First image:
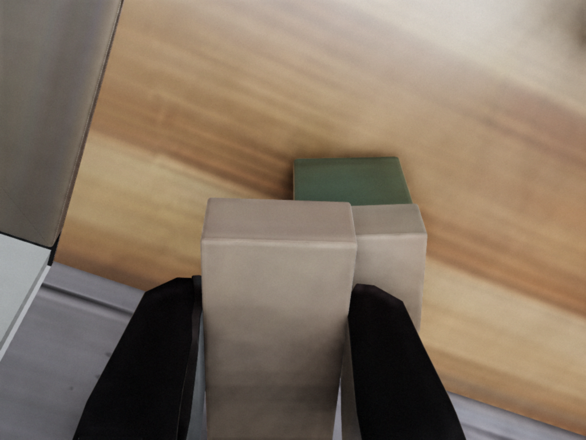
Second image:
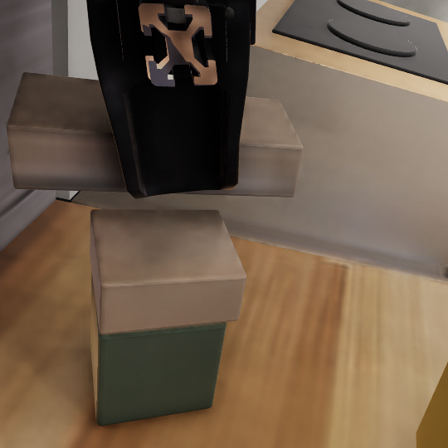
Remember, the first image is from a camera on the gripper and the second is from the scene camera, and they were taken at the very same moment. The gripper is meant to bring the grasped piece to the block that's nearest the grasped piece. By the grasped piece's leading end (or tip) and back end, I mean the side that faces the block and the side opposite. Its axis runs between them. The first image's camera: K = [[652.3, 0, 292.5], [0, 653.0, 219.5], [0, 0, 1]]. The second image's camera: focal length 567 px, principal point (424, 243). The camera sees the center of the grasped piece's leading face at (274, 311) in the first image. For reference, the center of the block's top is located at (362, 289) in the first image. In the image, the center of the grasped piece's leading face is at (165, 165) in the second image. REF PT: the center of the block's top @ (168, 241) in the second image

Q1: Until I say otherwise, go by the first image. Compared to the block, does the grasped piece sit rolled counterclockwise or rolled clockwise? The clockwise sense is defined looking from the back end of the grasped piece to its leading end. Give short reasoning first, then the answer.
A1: Across its leading end, its midline runs from (210, 309) to (337, 312)
Matched to the block, that would run from (210, 313) to (338, 308)
So it's rolled about 5° clockwise
Final answer: clockwise
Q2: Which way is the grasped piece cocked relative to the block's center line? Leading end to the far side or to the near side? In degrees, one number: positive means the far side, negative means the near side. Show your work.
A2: Leading end at (274, 311)
10 mm back along its center line: (274, 343)
If it were straight, that would be at (273, 341)
The difference has a component of 1.5 px to the far side
At about 3.59 px/mm, that's 1.5 / 3.59 = 0.4 mm
Its back end leans asin(0.4 / 10) = 2° that way, so its leading end points to the near side
Final answer: -2
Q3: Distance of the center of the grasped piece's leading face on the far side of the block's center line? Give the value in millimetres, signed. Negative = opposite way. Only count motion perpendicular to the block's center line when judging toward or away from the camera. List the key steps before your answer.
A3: The first image: leading end at (274, 311), block at (362, 289)
The second image: leading end at (165, 165), block at (168, 241)
Let g be the gap along the axis, d the offset away from the first image's camera, and s the offset to the right in the first image
s ≈ -20.4 mm
In the first image it looks 2.2 mm out along the axis: 0.62 g + 0.78 d + 0.08 s = 2.2
In the second image it looks 19.1 mm out along the axis: 0.82 g - 0.13 d - 0.55 s = 19.1
Solving: g = 9.2 mm, d = -2.4 mm
Final answer: -2.4
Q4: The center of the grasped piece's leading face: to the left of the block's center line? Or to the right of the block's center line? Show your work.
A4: Leading end at (274, 311), block at (362, 289)
Gap along the axis ≈ 9.1 mm
Pushed straight on, it lands at (275, 286)
Its miss has a component of 86.7 px left
Scale that way ≈ 4.26 px/mm
Offset = 86.7 / 4.26 = 20.4 mm
Final answer: left
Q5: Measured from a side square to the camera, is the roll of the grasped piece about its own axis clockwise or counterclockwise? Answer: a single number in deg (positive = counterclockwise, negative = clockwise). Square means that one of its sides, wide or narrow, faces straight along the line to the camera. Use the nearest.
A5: -1
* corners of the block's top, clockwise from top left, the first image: (297, 237), (429, 233), (421, 335), (301, 339)
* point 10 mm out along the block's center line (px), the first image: (366, 316)
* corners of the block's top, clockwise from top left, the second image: (89, 207), (220, 208), (249, 276), (99, 285)
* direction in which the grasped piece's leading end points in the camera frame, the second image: [-0.27, 0.81, 0.52]
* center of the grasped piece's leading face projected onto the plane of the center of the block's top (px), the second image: (162, 196)
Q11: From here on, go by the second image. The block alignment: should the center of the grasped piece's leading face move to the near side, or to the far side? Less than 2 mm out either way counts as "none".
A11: near side
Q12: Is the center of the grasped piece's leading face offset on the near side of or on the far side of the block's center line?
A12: far side
